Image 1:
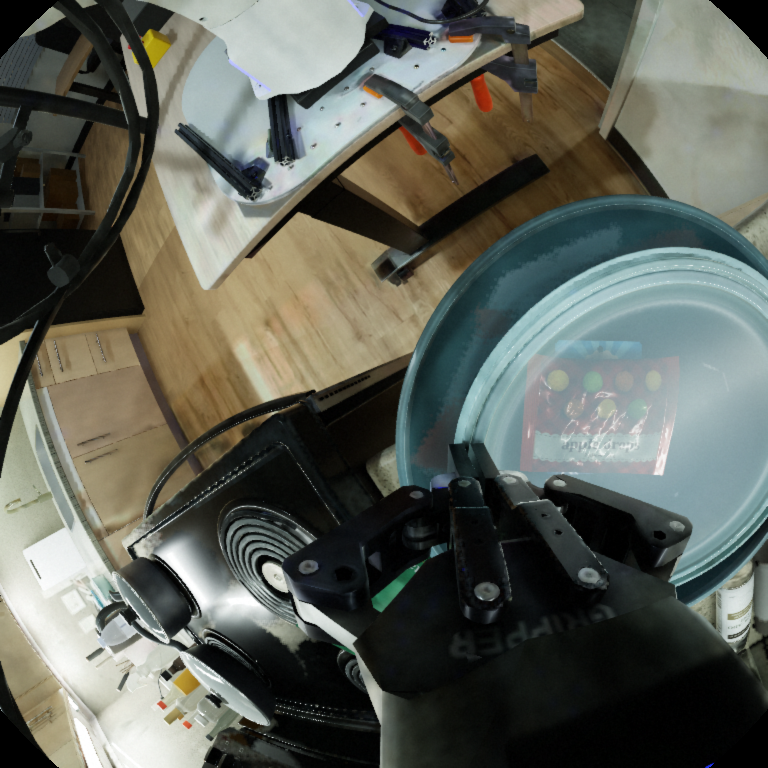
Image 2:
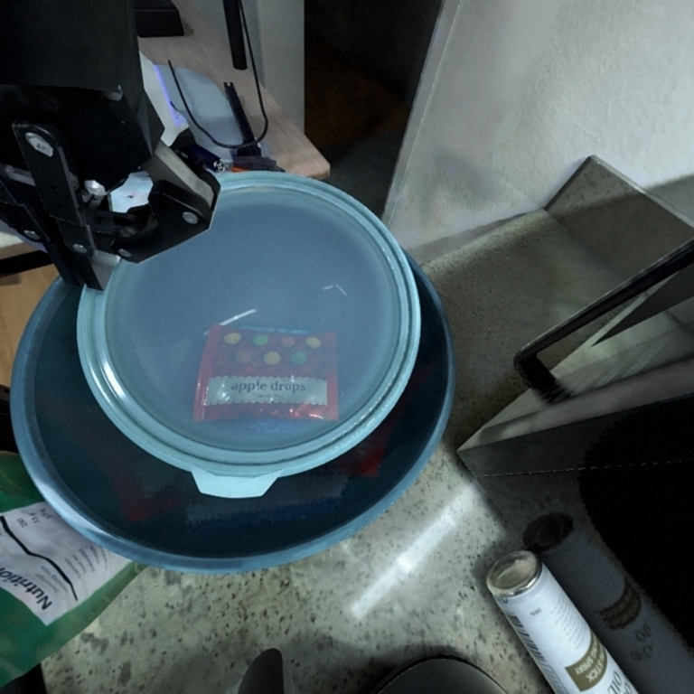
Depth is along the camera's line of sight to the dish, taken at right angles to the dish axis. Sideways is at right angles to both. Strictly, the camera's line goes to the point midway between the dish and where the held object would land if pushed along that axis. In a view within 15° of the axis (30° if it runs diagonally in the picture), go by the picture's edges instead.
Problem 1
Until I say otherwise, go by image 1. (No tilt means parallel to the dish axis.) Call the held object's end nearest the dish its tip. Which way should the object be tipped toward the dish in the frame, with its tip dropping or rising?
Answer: dropping
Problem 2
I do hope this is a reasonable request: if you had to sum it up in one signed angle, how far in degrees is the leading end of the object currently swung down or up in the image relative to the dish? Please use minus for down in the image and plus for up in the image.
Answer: +7.4°
